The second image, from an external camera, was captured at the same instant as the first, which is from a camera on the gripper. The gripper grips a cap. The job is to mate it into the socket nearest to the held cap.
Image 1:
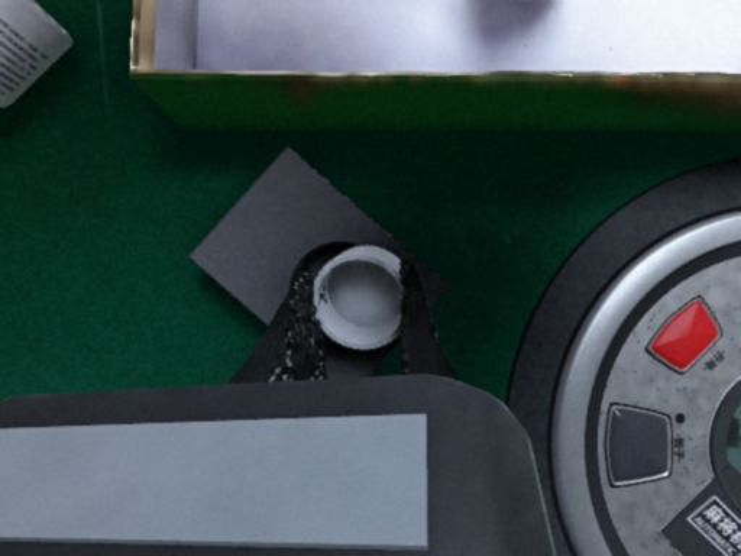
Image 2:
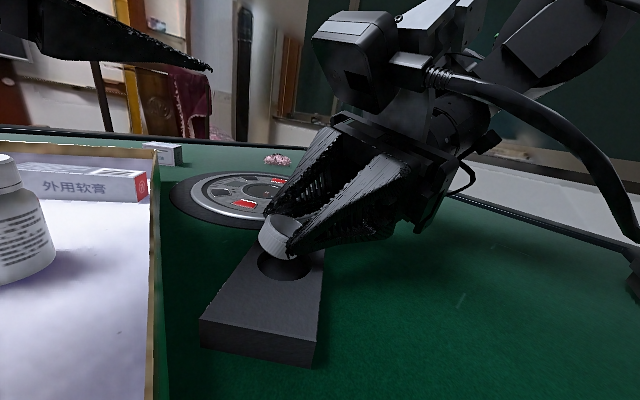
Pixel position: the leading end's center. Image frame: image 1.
(368, 288)

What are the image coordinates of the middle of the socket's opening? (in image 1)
(340, 292)

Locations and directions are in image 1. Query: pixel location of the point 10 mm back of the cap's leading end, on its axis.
(363, 297)

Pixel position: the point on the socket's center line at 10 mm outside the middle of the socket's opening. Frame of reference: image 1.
(338, 291)

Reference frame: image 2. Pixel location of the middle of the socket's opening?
(285, 261)

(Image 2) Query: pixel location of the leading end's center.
(278, 244)

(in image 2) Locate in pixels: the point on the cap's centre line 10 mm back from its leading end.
(285, 233)

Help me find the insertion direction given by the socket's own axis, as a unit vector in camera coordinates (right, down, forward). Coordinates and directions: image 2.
[-0.16, 0.93, 0.34]

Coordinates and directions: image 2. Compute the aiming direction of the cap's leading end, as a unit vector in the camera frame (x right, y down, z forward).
[-0.50, 0.82, 0.27]

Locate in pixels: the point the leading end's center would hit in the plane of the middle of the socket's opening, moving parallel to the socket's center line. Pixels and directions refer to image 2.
(277, 253)

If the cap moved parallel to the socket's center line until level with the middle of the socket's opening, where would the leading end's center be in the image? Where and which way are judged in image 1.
(368, 289)

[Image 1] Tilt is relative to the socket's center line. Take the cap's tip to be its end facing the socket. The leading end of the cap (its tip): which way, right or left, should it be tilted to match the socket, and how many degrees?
Left, 11.0°

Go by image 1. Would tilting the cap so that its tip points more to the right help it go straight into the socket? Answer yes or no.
no

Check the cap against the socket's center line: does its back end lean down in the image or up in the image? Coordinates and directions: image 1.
down
